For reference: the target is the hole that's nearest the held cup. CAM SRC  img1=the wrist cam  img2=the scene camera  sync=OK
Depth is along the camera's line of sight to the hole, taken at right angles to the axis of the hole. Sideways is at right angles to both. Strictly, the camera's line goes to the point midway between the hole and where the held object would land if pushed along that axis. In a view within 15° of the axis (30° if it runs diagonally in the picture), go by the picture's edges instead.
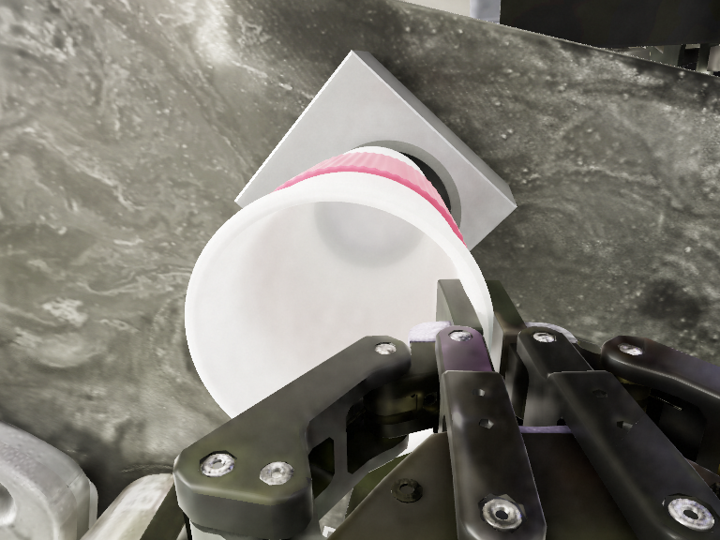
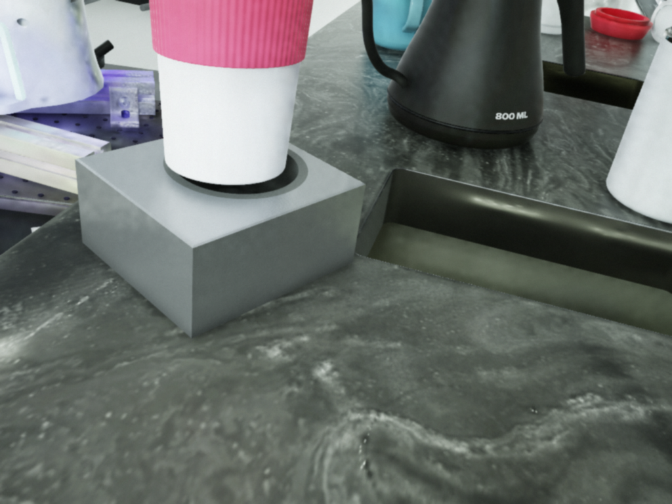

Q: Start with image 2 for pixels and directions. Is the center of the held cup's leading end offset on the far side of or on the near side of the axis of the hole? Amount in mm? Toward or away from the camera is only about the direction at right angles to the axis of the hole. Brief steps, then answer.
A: Image 2: leading end at (226, 163), hole at (236, 164)
Image 1: leading end at (372, 206), hole at (387, 214)
Let g be the gap along the axis, d the offset away from image 2's camera, and s the offset to the right in image 2
s ≈ -6.3 mm
In image 2 it looks 0.4 mm out along the axis: 0.9 g + 0.44 d = 0.4
In image 1 it looks -9.3 mm across the axis (right is positive): 0.84 d + 0.54 s = -9.3
Solving: g = 3.9 mm, d = -7.0 mm
So: 7.0 mm to the near side

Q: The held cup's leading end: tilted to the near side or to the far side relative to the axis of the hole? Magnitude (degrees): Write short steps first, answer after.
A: If it were straight, the held cup would be seen about 64° from end-on
It's seen about 69° from end-on
Its back end leans 69 - 64 = 5° to the far side, so its leading end points to the near side
So: 5° to the near side

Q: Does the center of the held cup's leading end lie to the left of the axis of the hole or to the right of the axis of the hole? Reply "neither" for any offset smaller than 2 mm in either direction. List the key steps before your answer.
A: Leading end at (226, 163), hole at (236, 164)
Gap along the axis ≈ 3.9 mm
Pushed straight in, it lands at (225, 169)
Its miss has a component of 11.0 px left
Scale that way ≈ 1.74 px/mm
Offset = 11.0 / 1.74 = 6.3 mm
So: left
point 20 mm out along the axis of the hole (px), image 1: (382, 224)
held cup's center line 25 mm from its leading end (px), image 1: (369, 218)
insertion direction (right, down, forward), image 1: [0.17, -0.37, 0.91]
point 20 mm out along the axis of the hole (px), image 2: (238, 132)
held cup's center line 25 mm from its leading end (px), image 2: (227, 120)
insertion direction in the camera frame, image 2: [-0.12, 0.84, 0.53]
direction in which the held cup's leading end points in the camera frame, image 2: [-0.11, 0.88, 0.46]
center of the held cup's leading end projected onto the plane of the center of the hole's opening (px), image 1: (373, 205)
